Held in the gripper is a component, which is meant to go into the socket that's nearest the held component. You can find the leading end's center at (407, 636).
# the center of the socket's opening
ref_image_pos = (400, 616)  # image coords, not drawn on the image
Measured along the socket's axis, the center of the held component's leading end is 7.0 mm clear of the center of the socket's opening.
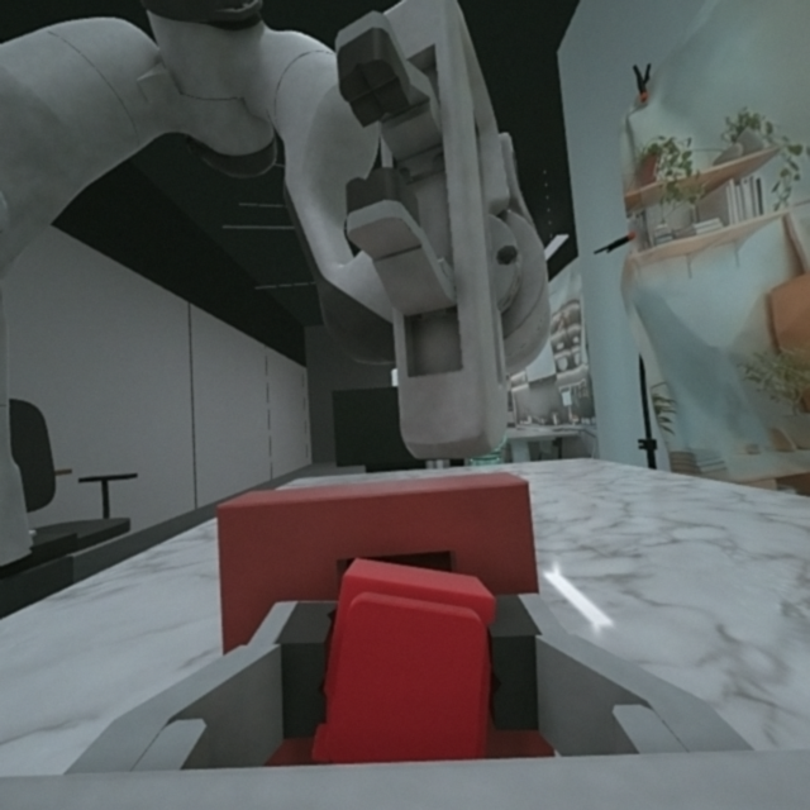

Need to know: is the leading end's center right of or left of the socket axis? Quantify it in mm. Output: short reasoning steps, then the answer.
Leading end at (407, 636), socket at (400, 616)
Gap along the axis ≈ 7.0 mm
Pushed straight in, it lands at (406, 620)
Its miss has a component of 6.5 px right
Scale that way ≈ 3.73 px/mm
Offset = 6.5 / 3.73 = 1.7 mm
=> Right, 1.7 mm
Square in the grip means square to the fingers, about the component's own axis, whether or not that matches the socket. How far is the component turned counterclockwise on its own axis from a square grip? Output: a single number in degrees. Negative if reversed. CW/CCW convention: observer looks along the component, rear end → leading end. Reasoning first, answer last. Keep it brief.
Across its leading end, its midline runs from (344, 626) to (470, 646)
Square in the fingers, that would run from (343, 638) to (471, 633)
So it's rolled about 10° clockwise
=> -10
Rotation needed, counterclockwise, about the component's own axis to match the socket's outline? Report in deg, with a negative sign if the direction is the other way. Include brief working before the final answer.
Across its leading end, its midline runs from (344, 626) to (470, 646)
Matched to the socket, that would run from (343, 642) to (470, 630)
So it's rolled about 13° clockwise
=> 13
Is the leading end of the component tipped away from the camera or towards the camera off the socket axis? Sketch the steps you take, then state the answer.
If it were straight, the component would be seen about 30° from end-on
It's seen about 19° from end-on
Its rear end leans 30 - 19 = 11° towards the camera, so its leading end points away from the camera
=> Away
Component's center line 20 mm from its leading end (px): (408, 677)
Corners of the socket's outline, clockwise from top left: (336, 559), (455, 550), (465, 674), (344, 684)
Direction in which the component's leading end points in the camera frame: [-0.01, 0.25, 0.97]
